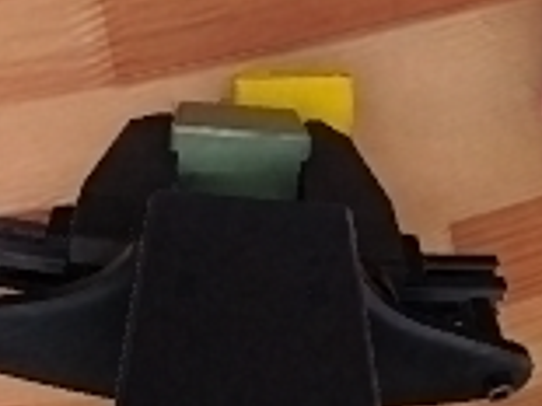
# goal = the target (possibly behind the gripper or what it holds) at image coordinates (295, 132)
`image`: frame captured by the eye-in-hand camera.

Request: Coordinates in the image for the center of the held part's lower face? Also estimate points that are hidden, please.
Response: (233, 163)
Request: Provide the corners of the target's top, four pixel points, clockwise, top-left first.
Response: (233, 74), (353, 72), (355, 187), (235, 191)
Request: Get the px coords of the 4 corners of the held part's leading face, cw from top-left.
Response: (177, 98), (298, 107), (288, 225), (170, 217)
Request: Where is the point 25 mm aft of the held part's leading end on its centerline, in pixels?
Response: (235, 192)
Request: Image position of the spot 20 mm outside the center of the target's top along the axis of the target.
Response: (302, 141)
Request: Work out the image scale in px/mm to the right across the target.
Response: 4.0
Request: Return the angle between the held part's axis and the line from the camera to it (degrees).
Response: 14.3°
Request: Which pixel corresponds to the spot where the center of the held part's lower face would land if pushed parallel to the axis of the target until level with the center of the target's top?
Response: (233, 159)
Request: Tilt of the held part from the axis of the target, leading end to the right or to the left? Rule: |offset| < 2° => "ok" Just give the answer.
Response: ok
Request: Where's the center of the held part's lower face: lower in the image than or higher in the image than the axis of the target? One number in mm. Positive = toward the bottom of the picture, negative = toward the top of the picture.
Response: 6.7
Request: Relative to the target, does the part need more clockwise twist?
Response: No.
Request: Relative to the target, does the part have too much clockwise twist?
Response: Yes.
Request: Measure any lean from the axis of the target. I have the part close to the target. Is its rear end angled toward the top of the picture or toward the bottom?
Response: Bottom
